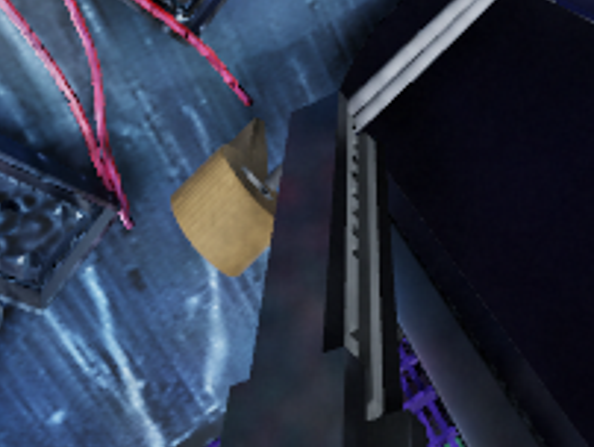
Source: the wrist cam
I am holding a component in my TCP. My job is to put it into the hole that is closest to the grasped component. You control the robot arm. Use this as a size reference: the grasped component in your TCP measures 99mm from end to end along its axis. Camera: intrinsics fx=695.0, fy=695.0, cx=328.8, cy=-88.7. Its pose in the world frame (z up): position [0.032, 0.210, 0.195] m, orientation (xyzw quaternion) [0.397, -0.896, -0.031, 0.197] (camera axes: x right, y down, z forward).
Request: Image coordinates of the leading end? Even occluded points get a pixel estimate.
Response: (274, 189)
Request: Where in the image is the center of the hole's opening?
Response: (257, 183)
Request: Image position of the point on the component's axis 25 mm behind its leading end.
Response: (358, 109)
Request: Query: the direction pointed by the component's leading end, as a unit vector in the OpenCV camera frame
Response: [-0.73, 0.69, -0.02]
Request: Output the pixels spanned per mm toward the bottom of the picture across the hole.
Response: 4.8
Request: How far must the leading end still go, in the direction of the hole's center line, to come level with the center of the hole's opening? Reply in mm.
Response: 1 mm
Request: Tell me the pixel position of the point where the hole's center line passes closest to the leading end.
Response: (261, 178)
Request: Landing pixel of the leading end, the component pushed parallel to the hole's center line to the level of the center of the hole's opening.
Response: (269, 194)
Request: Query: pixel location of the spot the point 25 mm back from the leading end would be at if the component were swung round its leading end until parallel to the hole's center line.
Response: (357, 107)
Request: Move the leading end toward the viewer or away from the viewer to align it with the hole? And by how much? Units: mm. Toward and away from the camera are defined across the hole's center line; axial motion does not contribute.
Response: Unclear from this view: somewhere between 9 mm toward and 3 mm away. A closer look or another angle would help.
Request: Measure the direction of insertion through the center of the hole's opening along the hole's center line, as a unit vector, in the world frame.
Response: [0.00, 1.00, 0.00]
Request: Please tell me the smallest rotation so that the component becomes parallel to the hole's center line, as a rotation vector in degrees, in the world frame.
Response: [4, 0, -2]
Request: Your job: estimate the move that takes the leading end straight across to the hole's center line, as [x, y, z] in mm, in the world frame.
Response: [4.1, 0.0, -0.4]
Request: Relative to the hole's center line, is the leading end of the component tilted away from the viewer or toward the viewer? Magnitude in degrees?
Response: 4° away
